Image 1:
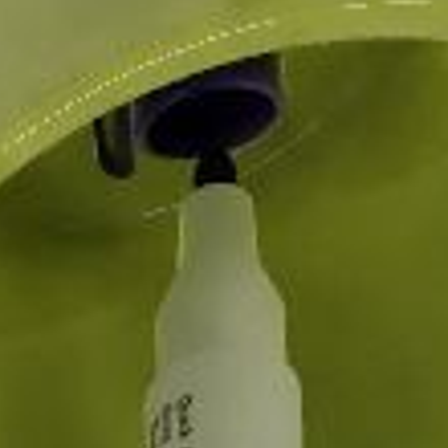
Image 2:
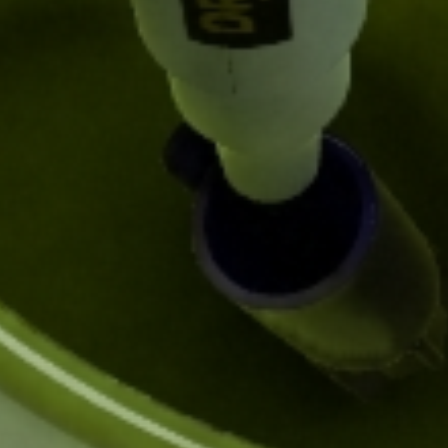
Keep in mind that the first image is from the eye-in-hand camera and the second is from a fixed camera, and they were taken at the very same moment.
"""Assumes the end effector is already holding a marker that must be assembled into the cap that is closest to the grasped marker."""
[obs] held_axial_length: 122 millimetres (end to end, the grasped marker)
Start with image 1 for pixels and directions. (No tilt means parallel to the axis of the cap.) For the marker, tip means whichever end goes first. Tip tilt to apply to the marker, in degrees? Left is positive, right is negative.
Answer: +4°
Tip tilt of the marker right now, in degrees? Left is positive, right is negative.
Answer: -4°
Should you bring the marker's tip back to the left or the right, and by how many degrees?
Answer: The left, 4°
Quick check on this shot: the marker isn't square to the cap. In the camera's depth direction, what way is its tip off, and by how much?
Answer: Away from the camera, 17°
